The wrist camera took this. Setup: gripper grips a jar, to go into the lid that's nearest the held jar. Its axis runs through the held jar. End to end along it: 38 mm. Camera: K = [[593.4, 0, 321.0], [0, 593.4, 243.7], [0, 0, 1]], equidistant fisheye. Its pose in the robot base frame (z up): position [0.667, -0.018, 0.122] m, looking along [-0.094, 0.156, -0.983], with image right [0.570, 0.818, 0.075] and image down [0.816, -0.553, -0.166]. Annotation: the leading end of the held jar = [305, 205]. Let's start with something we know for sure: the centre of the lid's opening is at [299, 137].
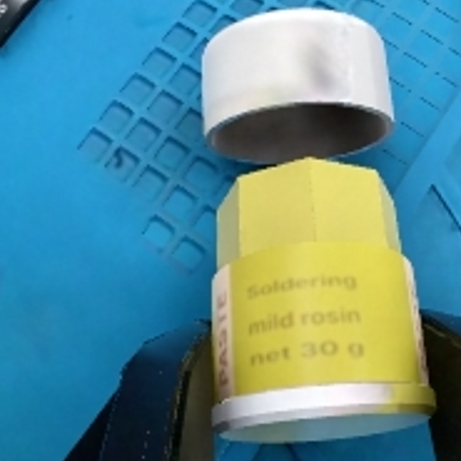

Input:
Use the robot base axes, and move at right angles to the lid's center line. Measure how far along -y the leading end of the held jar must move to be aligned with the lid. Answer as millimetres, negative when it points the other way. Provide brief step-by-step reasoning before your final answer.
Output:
Move right ≈ -0.1 mm, along [0.50, 0.87, 0.07]
Move to the far side ≈ 2.3 mm, along [0.01, 0.07, -1.00]
y: -0.1 × 0.87 + 2.3 × 0.07 = 0.1 mm
Answer: -0.1
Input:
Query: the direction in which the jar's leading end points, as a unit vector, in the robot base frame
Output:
[-0.83, 0.50, -0.26]
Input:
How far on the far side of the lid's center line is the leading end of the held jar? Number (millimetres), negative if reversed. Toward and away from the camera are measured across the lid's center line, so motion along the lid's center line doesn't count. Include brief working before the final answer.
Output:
Leading end at [305, 205], lid at [299, 137]
Gap along the axis ≈ 13.3 mm
Pushed straight in, it lands at [299, 133]
Its miss has a component of 4.1 px to the near side
Scale that way ≈ 1.77 px/mm
Offset = 4.1 / 1.77 = 2.3 mm
Answer: -2.3
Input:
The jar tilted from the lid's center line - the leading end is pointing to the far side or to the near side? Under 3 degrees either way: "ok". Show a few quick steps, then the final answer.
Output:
If it were straight, the jar would be seen about 78° from end-on
It's seen about 62° from end-on
Its rear end leans 78 - 62 = 16° to the near side, so its leading end points to the far side
Answer: far side
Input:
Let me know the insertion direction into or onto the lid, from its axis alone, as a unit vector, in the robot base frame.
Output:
[-0.87, 0.50, 0.02]
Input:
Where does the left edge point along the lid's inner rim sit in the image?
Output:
[212, 145]
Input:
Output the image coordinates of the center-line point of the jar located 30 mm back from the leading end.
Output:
[320, 378]
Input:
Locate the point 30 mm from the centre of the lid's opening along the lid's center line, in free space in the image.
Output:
[313, 303]
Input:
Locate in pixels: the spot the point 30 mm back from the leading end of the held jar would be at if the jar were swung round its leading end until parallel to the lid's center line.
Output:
[321, 380]
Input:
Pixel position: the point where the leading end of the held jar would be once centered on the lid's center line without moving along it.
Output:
[305, 208]
